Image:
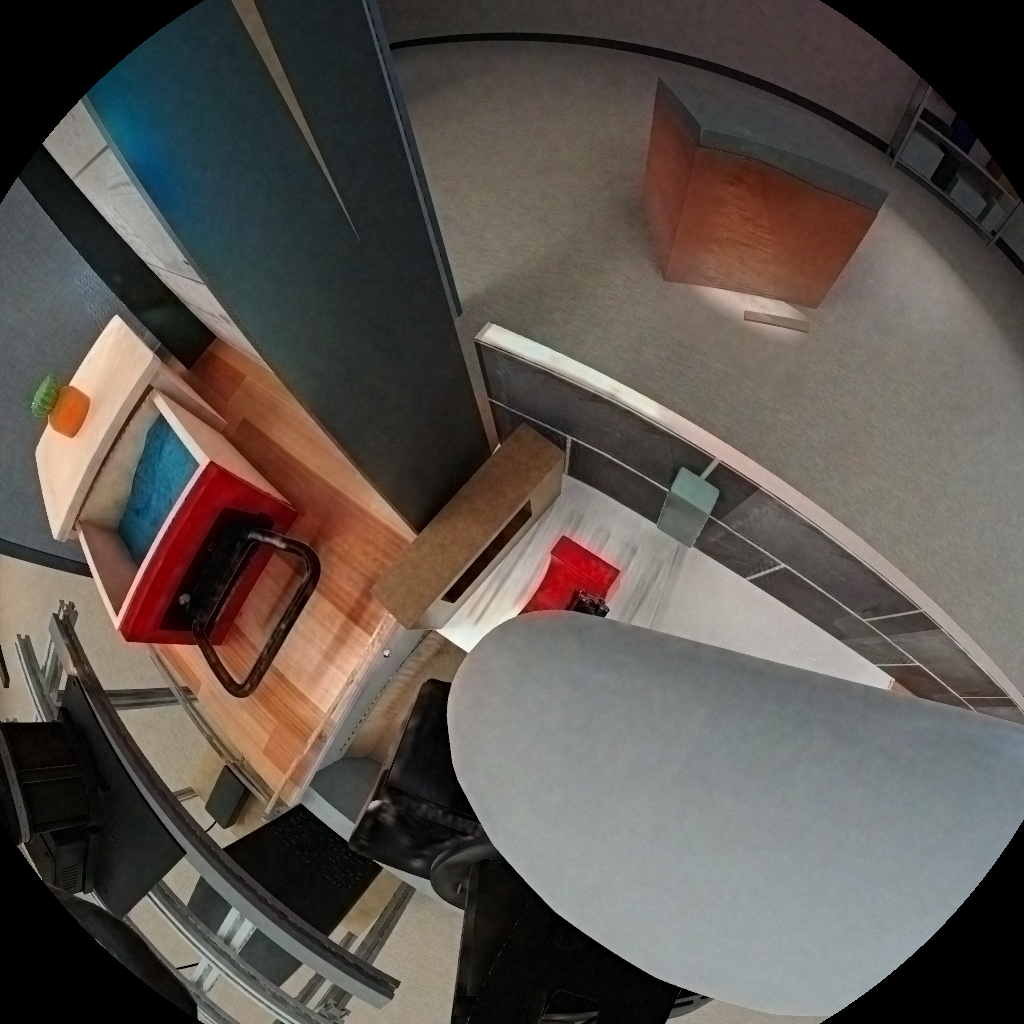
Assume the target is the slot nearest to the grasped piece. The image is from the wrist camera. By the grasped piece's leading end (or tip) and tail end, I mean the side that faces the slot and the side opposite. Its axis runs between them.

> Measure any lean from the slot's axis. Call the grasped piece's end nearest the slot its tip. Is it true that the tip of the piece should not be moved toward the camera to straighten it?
No

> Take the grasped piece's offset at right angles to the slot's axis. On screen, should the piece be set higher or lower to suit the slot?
higher

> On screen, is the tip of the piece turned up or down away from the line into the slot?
down

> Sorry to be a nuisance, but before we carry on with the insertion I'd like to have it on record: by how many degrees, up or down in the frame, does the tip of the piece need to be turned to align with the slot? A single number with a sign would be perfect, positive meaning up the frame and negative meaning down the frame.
+5°

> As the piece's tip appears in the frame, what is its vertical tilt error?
Tip tilted down
